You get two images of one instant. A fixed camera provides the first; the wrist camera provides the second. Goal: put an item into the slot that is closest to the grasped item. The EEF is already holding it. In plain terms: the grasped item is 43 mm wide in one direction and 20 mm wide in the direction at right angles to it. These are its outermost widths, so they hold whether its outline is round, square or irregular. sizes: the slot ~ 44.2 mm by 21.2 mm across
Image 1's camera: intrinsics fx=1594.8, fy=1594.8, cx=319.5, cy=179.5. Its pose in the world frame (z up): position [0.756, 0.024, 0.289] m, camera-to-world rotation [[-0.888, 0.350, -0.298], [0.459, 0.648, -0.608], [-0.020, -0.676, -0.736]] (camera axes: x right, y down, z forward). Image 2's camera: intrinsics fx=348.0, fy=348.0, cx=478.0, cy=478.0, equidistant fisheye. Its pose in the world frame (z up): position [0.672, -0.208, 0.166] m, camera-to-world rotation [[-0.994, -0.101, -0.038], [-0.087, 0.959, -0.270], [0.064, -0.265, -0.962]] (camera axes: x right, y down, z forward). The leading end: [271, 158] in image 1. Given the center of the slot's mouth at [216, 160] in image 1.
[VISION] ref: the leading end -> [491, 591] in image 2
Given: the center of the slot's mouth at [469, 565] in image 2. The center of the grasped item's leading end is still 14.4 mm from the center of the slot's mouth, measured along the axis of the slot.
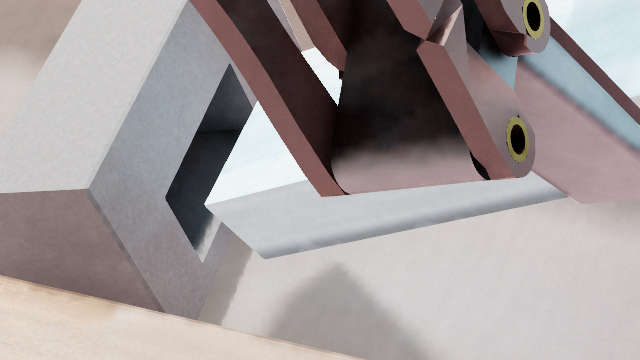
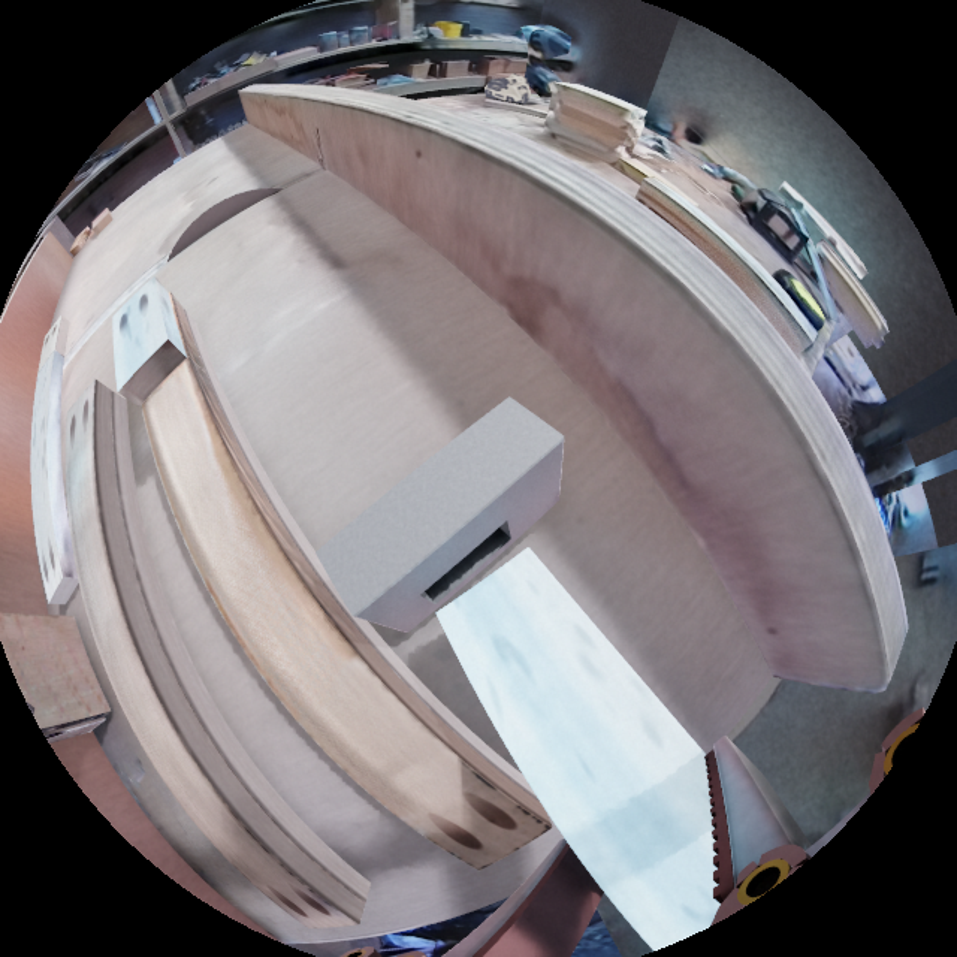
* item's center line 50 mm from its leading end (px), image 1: [432, 113]
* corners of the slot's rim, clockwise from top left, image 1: [229, 62], [262, 127], [202, 263], [164, 197]
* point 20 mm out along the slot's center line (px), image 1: [294, 156]
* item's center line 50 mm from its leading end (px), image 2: [562, 695]
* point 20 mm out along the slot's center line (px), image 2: [502, 600]
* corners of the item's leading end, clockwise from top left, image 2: [434, 612], [528, 546], [542, 570], [458, 629]
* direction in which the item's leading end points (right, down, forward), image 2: [-0.43, -0.49, 0.76]
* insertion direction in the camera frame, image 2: [-0.64, -0.60, 0.47]
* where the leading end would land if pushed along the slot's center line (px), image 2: [468, 565]
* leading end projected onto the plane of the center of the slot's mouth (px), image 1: [215, 161]
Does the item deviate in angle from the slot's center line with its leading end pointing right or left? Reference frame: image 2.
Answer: right
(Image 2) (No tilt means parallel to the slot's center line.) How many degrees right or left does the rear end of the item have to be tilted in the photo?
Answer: 8° right.
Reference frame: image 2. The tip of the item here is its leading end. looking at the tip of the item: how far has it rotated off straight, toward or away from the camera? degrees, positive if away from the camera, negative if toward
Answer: +20°
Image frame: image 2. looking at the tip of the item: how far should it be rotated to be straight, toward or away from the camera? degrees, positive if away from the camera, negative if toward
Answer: -20°
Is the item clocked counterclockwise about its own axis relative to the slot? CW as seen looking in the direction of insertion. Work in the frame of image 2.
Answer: yes
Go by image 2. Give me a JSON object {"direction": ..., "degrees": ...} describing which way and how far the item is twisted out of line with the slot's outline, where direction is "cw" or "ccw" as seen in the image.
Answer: {"direction": "ccw", "degrees": 4}
